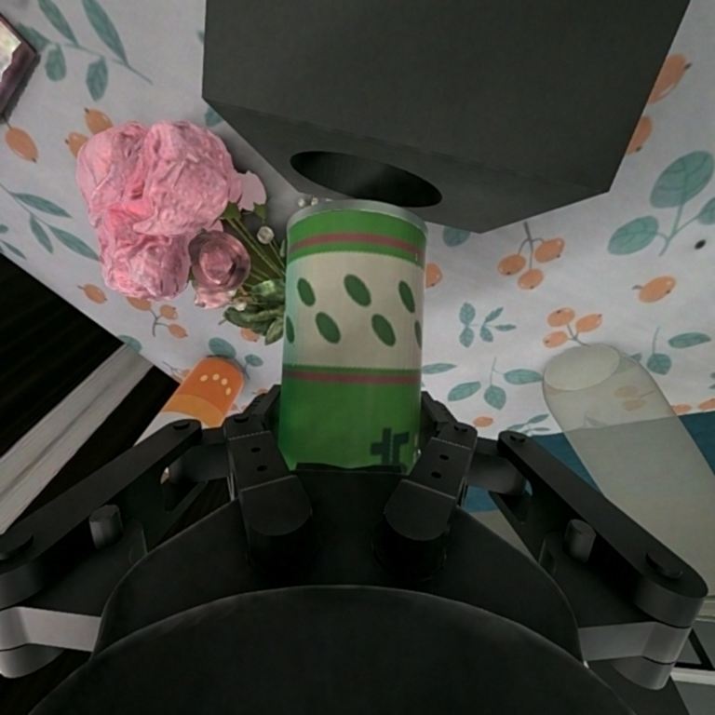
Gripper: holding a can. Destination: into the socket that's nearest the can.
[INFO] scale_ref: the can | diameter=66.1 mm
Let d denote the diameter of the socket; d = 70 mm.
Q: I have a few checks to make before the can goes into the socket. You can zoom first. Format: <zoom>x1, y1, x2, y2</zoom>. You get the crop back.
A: <zoom>150, 60, 580, 490</zoom>
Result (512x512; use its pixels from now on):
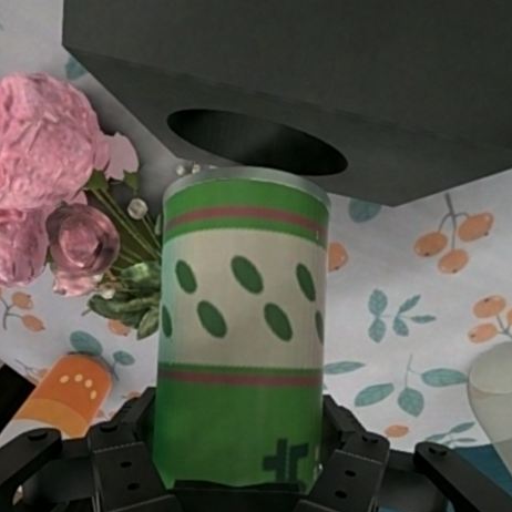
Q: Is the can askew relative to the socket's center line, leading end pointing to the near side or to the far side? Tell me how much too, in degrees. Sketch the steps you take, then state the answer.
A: If it were straight, the can would be seen about 85° from end-on
It's seen about 67° from end-on
Its back end leans 85 - 67 = 18° to the near side, so its leading end points to the far side
Answer: 18° to the far side
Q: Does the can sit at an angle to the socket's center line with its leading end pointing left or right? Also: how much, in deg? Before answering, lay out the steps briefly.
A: Leading end at [247, 211]
50 mm back along its center line: [242, 335]
If it were straight, that would be at [223, 329]
The difference has a component of 18.4 px right
At about 2.36 px/mm, that's 18.4 / 2.36 = 7.8 mm
Its back end leans asin(7.8 / 50) = 9° that way, so its leading end points left
Answer: 9° left
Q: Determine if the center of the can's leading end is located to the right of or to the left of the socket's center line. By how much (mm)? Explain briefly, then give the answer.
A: Leading end at [247, 211], socket at [258, 149]
Gap along the axis ≈ 23.0 mm
Pushed straight in, it lands at [260, 148]
Its miss has a component of 2.0 px right
Scale that way ≈ 2.61 px/mm
Offset = 2.0 / 2.61 = 0.8 mm
Answer: 0.8 mm right
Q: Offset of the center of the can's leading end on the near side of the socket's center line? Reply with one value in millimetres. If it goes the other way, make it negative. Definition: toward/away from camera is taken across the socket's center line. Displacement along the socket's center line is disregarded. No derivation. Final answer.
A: 1.6
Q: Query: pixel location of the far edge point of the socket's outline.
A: [254, 167]
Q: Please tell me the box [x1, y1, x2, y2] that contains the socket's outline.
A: [166, 108, 347, 176]
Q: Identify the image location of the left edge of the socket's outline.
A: [168, 126]
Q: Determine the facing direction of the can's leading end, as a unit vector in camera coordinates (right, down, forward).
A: [0.04, -1.00, 0.01]
